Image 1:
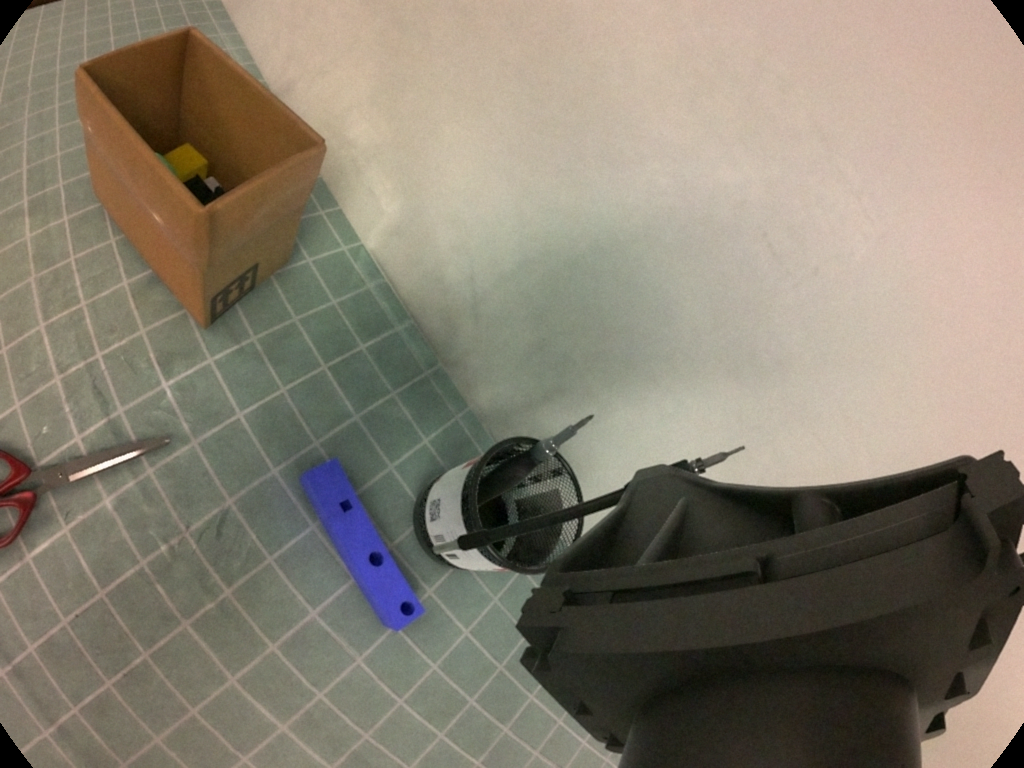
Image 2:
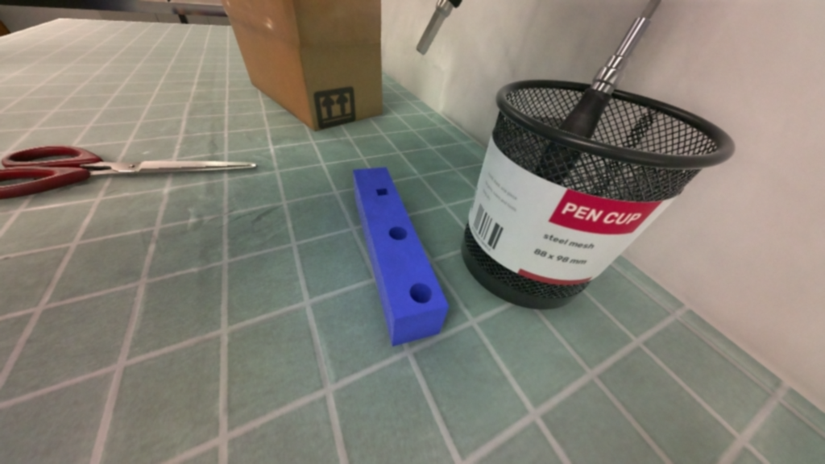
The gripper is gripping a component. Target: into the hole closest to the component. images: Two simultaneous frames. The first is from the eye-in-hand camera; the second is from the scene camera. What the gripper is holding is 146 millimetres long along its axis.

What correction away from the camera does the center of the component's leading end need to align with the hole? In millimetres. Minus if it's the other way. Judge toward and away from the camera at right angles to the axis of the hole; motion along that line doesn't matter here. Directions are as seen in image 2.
-4
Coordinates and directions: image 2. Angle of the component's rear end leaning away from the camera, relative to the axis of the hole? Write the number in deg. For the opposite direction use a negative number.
4
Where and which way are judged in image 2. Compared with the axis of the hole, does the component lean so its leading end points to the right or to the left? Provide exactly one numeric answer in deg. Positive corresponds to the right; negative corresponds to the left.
-27
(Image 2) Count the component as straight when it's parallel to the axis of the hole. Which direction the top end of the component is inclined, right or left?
It is inclined to the right.
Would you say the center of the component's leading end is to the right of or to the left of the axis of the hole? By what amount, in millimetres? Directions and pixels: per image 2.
Right, 3 mm
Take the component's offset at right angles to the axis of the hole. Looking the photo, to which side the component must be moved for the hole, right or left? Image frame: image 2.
Left
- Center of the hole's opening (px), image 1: (376, 559)
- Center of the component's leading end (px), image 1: (435, 549)
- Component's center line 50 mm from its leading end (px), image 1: (525, 525)
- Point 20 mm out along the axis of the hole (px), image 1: (386, 559)
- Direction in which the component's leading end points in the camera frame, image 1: [-0.86, 0.39, 0.33]
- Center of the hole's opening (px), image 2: (398, 233)
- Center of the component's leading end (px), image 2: (419, 52)
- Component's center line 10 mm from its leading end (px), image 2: (436, 21)
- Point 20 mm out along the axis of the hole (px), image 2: (400, 205)
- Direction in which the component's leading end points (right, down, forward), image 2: [-0.54, 0.64, 0.54]
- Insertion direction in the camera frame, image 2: [-0.09, 0.72, 0.69]
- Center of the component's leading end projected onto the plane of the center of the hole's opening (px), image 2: (403, 229)
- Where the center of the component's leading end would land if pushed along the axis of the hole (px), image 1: (379, 552)
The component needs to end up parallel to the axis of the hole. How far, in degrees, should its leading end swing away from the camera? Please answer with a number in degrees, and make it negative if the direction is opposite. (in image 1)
27
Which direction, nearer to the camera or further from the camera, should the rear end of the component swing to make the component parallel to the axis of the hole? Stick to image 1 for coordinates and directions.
Nearer
